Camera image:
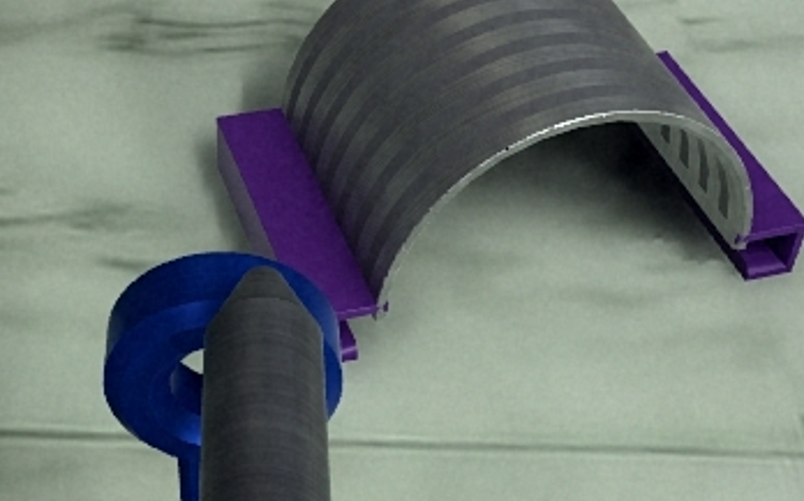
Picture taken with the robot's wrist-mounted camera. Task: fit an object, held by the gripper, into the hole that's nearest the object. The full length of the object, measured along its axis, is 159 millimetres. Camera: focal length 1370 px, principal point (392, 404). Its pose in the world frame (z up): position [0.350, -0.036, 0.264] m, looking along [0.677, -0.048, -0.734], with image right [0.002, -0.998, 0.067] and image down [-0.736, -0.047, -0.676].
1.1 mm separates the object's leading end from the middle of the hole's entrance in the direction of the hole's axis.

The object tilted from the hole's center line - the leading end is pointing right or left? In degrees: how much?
0°

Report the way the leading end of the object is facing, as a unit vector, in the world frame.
[1.00, 0.07, -0.01]

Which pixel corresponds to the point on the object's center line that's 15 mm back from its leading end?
(264, 381)

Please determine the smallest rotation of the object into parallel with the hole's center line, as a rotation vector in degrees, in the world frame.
[0, 0, 0]

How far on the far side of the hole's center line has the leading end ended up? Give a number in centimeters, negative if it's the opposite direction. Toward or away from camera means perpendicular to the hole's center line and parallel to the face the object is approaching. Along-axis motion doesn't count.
-2.0

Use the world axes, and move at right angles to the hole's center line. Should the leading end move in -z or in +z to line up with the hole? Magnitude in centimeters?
-z, 2.0 cm

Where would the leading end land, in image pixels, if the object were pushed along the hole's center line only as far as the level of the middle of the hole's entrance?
(262, 272)

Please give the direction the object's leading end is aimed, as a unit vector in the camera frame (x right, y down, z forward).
[-0.07, -0.73, 0.68]

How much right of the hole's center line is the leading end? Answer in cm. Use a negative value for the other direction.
0.4

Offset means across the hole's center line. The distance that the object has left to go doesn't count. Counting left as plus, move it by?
4 mm

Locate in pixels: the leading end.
(262, 279)
